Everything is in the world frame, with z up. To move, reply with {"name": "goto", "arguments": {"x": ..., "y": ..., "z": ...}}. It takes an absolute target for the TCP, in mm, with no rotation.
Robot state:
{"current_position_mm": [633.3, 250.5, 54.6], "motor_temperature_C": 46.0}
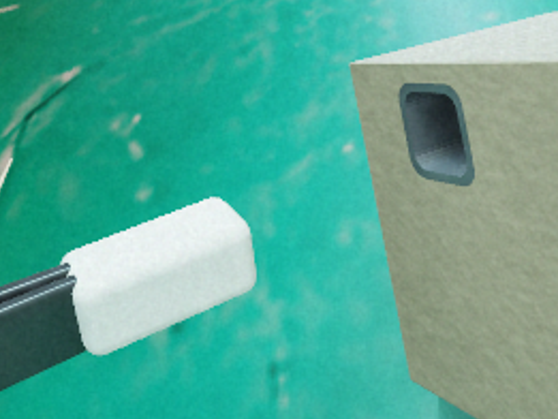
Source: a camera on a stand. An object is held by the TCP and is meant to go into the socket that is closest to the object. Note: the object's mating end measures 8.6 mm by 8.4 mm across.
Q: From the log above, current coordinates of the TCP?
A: [633.3, 250.5, 54.6]

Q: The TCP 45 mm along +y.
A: {"name": "goto", "arguments": {"x": 633.3, "y": 295.5, "z": 54.6}}
